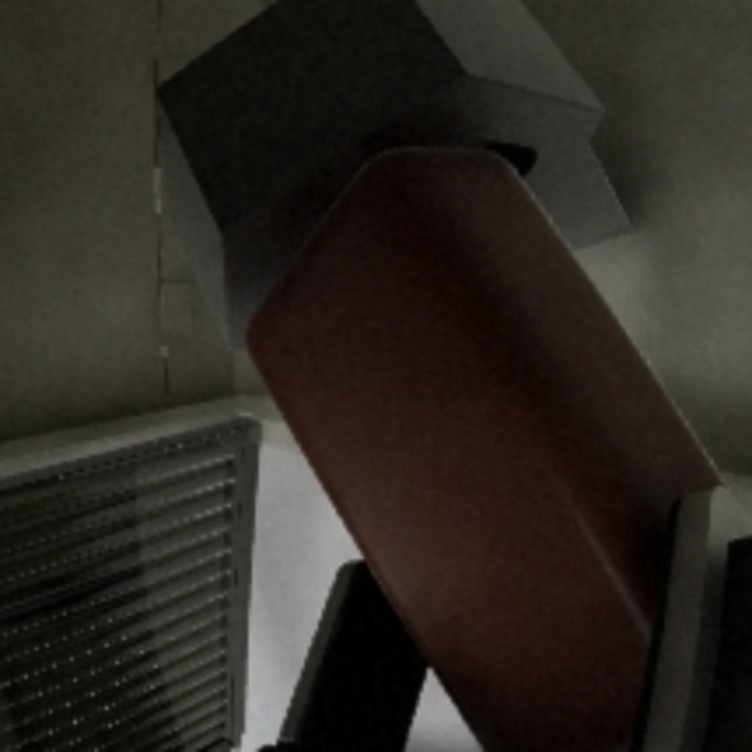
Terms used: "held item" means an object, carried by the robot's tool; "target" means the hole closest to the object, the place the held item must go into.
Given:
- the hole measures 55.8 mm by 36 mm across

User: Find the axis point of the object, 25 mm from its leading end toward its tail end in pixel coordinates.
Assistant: (427, 347)

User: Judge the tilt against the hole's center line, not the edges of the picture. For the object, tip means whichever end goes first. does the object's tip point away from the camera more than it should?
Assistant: no

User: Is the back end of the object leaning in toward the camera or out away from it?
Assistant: away

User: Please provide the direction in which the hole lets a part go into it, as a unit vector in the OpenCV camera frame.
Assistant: [-0.48, -0.85, 0.23]

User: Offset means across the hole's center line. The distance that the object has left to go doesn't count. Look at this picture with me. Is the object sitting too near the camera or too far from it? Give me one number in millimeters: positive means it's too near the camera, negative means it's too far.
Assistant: +19.1 mm

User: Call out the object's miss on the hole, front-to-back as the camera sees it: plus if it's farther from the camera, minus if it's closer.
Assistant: -19.1 mm

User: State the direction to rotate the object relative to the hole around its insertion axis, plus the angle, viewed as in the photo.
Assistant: clockwise, 3°

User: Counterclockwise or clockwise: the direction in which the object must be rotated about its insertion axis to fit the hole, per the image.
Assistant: clockwise

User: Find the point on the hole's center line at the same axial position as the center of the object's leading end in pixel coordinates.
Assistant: (419, 243)

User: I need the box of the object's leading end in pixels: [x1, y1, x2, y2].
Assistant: [238, 142, 483, 320]

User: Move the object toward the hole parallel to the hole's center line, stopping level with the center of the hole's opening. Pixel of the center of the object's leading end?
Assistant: (349, 221)

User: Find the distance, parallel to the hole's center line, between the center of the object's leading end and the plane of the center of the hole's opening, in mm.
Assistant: 2.8 mm

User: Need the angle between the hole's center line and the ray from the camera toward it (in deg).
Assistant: 67

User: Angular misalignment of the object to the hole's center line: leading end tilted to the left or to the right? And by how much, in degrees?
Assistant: 2° left

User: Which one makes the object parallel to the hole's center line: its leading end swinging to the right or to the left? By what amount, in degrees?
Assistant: 2° right

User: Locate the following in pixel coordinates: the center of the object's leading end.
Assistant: (356, 233)

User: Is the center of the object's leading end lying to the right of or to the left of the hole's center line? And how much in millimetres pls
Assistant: 9.5 mm left

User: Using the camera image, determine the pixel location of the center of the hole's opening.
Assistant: (413, 232)

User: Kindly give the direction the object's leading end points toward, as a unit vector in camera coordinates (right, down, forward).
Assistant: [-0.52, -0.83, 0.20]

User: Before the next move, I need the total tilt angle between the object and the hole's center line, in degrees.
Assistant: 3
